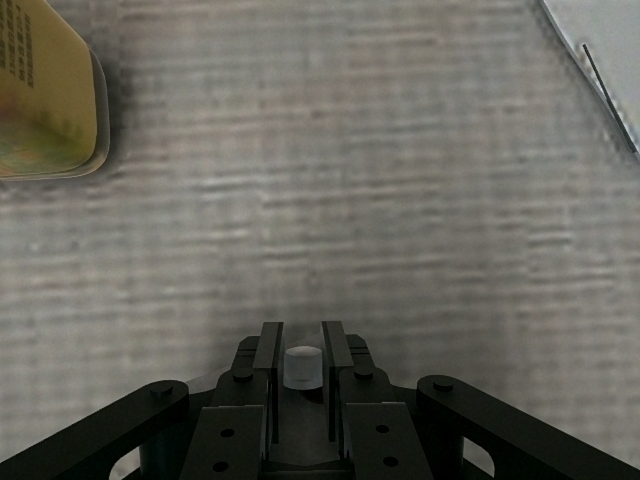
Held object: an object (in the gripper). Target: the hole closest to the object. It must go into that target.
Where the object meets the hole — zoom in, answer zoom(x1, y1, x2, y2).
zoom(240, 310, 370, 440)
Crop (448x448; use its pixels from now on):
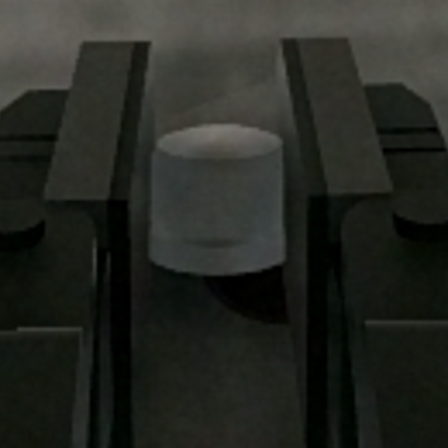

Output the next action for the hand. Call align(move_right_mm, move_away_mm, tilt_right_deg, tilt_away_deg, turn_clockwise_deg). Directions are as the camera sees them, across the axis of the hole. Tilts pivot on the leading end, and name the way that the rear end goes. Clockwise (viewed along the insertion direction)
align(6.6, 2.3, 0, -23, 0)
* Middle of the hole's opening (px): (287, 261)
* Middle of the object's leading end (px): (219, 249)
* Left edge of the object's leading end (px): (146, 250)
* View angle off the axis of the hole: 47°
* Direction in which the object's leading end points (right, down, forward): [0.00, 1.00, 0.04]
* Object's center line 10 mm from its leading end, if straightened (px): (217, 167)
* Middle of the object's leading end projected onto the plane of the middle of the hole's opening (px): (220, 279)
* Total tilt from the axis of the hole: 23°
